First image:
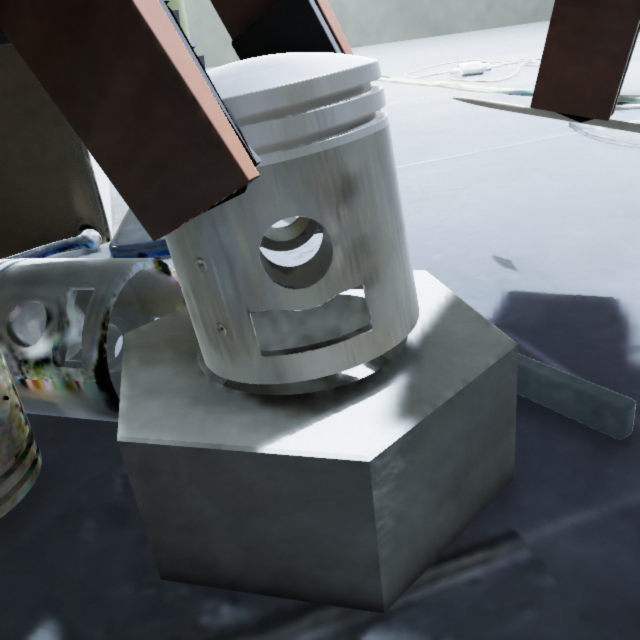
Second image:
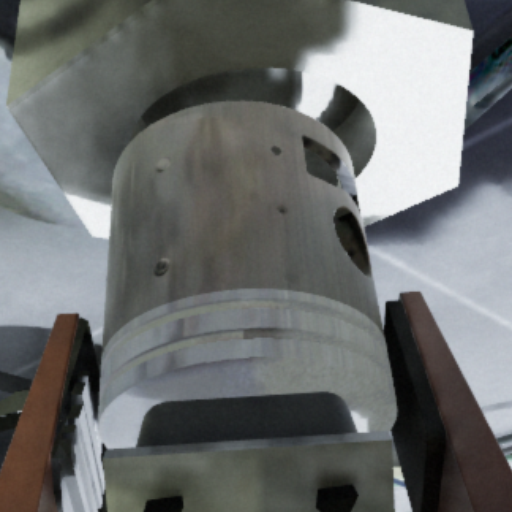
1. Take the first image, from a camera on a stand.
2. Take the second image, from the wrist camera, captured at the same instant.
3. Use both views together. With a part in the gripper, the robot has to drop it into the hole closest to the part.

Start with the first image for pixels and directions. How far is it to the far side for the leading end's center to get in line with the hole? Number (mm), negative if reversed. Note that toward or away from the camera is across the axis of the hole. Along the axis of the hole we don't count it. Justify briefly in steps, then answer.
The first image: leading end at (310, 327), hole at (302, 336)
The second image: leading end at (233, 187), hole at (253, 151)
Let g be the gap along the axis, d the offset away from the first image's camera, and s the offset to the right in the first image
s ≈ 2.5 mm
In the first image it looks 2.0 mm out along the axis: 0.89 g + 0.45 d = 2.0
In the second image it looks -5.3 mm across the axis (right is positive): 0.89 d + 0.45 s = -5.3
Solving: g = 5.9 mm, d = -7.2 mm
Final answer: +7.2
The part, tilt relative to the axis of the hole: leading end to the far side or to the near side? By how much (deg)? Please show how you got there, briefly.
Leading end at (310, 327)
50 mm back along its center line: (264, 133)
If it were straight, that would be at (284, 131)
The difference has a component of 1.7 px to the far side
At about 0.66 px/mm, that's 1.7 / 0.66 = 2.6 mm
Its rear end leans asin(2.6 / 50) = 3° that way, so its leading end points to the near side
Final answer: 3 degrees to the near side
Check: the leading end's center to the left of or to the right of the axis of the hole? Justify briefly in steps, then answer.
Leading end at (310, 327), hole at (302, 336)
Gap along the axis ≈ 5.9 mm
Pushed straight in, it lands at (313, 347)
Its miss has a component of 9.3 px right
Scale that way ≈ 3.69 px/mm
Offset = 9.3 / 3.69 = 2.5 mm
Final answer: right
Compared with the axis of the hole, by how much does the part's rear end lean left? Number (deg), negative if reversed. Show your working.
Leading end at (310, 327)
50 mm back along its center line: (264, 133)
If it were straight, that would be at (284, 131)
The difference has a component of 20.2 px left
At about 4.38 px/mm, that's 20.2 / 4.38 = 4.6 mm
Its rear end leans asin(4.6 / 50) = 5° that way, so its leading end points right
Final answer: +5
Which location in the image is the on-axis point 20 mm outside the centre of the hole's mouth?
(292, 269)
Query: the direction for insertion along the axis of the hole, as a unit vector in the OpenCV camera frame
[0.11, 0.89, 0.43]
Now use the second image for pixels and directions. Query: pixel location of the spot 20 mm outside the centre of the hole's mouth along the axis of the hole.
(258, 224)
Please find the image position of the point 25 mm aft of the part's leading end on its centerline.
(238, 275)
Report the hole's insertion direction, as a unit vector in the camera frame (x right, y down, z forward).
[-0.05, -0.84, 0.54]
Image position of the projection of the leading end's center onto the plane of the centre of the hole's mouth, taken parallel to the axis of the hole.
(232, 167)
